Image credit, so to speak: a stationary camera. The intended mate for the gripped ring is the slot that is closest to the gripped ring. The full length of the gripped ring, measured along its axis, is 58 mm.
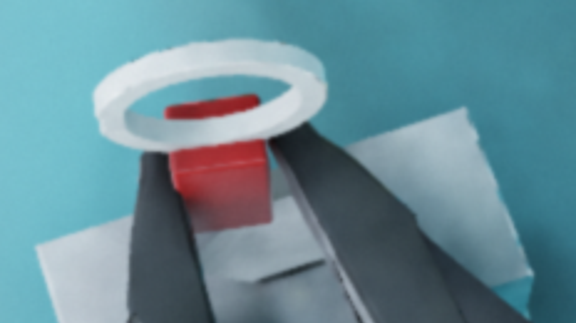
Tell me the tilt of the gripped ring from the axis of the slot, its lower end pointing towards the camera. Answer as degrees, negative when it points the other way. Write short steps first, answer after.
Lower end at (226,197)
50 mm back along its center line: (206,76)
If it were straight, that would be at (206,67)
The difference has a component of 9.1 px nearer to the camera
At about 6.95 px/mm, that's 9.1 / 6.95 = 1.3 mm
Its back end leans asin(1.3 / 50) = 1° that way, so its lower end points further from the camera
Answer: -1

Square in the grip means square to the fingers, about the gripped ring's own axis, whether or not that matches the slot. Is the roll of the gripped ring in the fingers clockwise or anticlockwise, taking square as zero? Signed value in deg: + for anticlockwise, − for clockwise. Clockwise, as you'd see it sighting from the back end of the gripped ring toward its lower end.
-12

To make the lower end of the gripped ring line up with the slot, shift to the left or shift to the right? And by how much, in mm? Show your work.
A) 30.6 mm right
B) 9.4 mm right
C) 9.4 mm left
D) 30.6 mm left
Lower end at (226,197), slot at (292,235)
Gap along the axis ≈ 2.8 mm
Pushed straight in, it lands at (227,203)
Its miss has a component of 61.2 px to the left
Scale that way ≈ 6.52 px/mm
Offset = 61.2 / 6.52 = 9.4 mm
Answer: B

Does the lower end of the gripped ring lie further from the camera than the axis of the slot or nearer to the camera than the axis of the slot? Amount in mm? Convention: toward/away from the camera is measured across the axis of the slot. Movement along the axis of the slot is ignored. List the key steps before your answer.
Lower end at (226,197), slot at (292,235)
Gap along the axis ≈ 2.8 mm
Pushed straight in, it lands at (227,203)
Its miss has a component of 38.7 px further from the camera
Scale that way ≈ 6.14 px/mm
Offset = 38.7 / 6.14 = 6.3 mm
Answer: 6.3 mm further

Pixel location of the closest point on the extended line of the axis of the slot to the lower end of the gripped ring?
(291,229)

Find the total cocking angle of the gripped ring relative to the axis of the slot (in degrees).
2
